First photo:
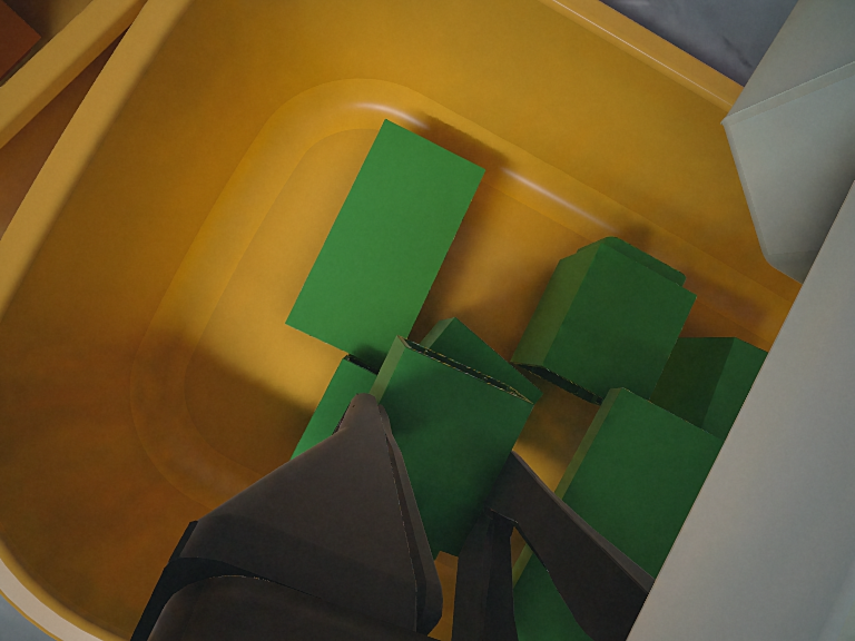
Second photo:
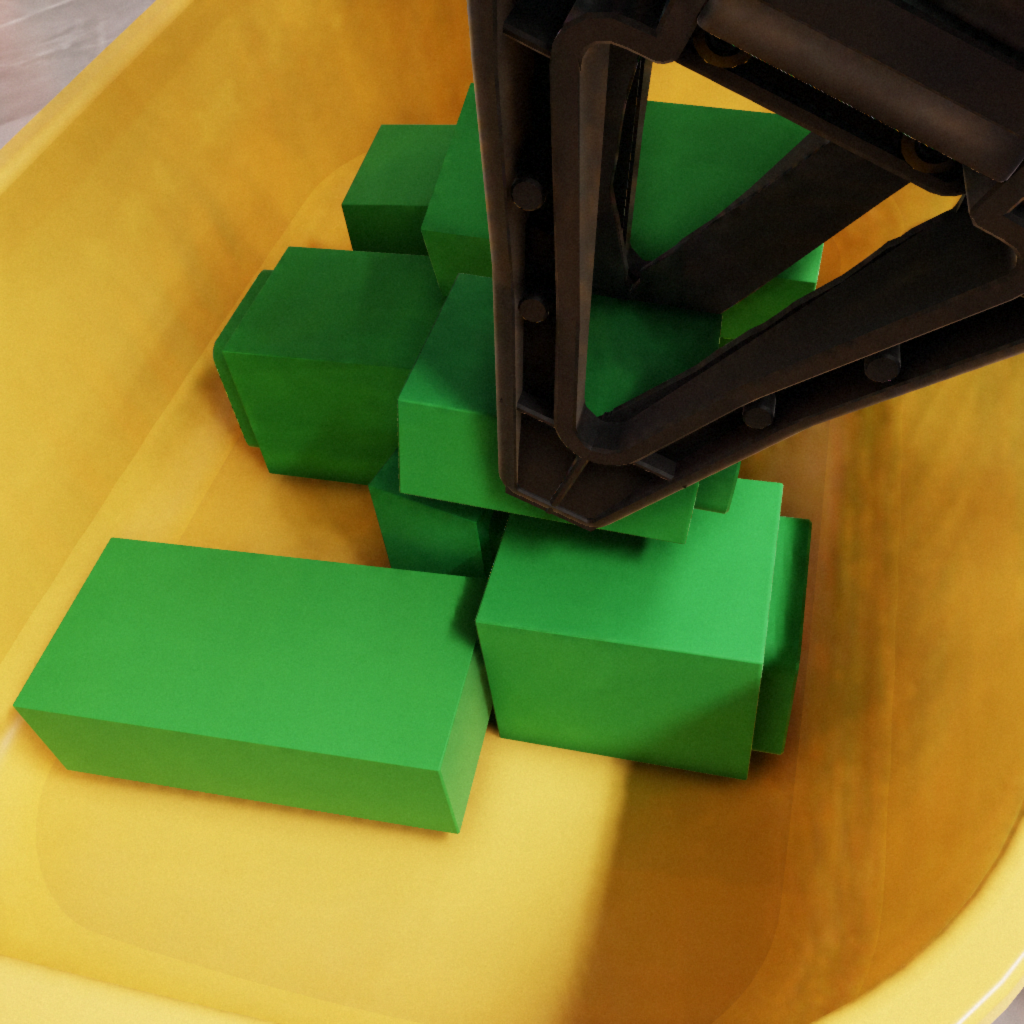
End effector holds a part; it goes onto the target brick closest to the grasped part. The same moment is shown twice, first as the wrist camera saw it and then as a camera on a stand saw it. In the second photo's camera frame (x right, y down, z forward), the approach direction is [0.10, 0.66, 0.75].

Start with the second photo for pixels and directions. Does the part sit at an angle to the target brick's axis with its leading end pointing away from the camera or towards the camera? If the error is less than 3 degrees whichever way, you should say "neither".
towards

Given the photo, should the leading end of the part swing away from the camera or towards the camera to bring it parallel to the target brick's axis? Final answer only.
away

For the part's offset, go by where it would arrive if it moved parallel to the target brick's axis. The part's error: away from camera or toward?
Away from the camera.

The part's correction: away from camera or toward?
Toward the camera.

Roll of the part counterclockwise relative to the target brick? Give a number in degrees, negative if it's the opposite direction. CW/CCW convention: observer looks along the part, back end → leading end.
+2

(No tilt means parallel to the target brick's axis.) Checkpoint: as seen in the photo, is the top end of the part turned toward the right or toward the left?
right

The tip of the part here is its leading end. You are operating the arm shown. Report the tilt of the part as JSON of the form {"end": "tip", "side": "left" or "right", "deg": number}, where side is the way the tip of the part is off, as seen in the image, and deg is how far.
{"end": "tip", "side": "left", "deg": 9}

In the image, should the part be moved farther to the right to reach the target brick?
Yes
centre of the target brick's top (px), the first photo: (363, 451)
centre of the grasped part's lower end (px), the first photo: (421, 431)
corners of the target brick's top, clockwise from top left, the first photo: (342, 356), (452, 411), (385, 547), (270, 494)
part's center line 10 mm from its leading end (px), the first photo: (428, 446)
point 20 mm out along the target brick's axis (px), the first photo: (363, 470)
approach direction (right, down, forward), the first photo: [-0.12, 0.04, 0.99]
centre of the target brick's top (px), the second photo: (634, 548)
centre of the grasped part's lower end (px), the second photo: (560, 445)
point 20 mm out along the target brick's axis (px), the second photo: (632, 448)
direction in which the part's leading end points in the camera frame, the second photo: [-0.06, 0.73, 0.68]
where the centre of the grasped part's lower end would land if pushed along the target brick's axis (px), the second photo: (564, 489)
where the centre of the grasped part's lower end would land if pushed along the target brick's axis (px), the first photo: (417, 425)

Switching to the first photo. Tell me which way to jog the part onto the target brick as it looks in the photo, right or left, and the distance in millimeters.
Left, 14 millimeters

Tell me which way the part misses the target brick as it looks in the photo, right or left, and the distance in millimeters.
Right, 14 millimeters
